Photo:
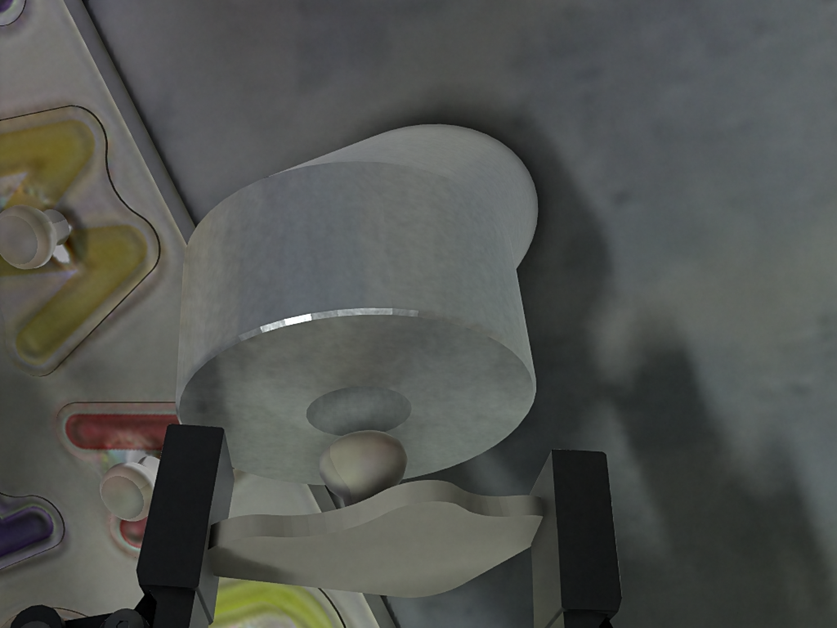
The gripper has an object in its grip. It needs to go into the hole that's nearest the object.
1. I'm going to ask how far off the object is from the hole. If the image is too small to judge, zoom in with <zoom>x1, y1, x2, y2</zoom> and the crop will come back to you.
<zoom>260, 300, 490, 530</zoom>
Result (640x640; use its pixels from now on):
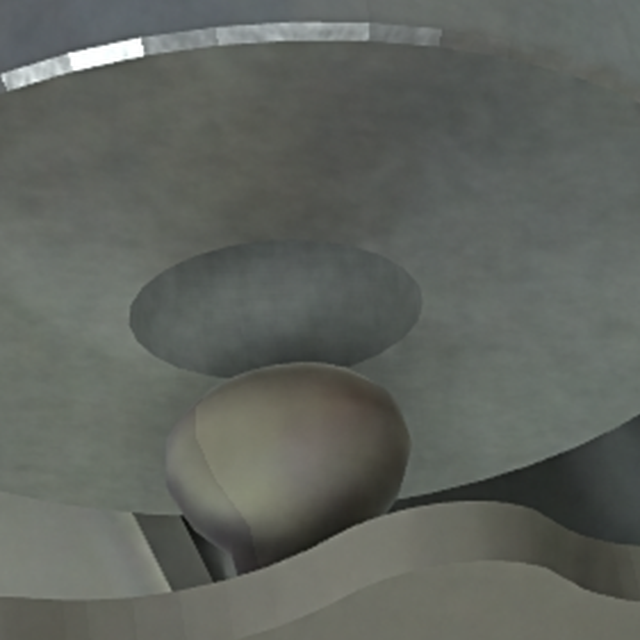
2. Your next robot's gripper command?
Swing the object's tail end 5° to the left, pivoting on its leading end. Move the object 2.1 mm toward the viewer. Then push it straight in.
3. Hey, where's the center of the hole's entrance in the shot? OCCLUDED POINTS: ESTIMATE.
(276, 313)
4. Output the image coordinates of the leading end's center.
(277, 394)
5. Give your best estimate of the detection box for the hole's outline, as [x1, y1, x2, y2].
[128, 240, 423, 380]
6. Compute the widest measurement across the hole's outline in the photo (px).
295
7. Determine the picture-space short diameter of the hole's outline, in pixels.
140
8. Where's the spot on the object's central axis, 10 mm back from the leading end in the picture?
(307, 572)
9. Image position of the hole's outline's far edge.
(280, 379)
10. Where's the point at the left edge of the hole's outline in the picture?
(128, 323)
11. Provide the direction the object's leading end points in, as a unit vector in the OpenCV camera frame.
[-0.18, -0.80, 0.57]
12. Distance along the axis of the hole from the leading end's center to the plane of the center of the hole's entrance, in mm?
3.6 mm
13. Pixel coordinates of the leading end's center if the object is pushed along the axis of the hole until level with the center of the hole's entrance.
(273, 332)
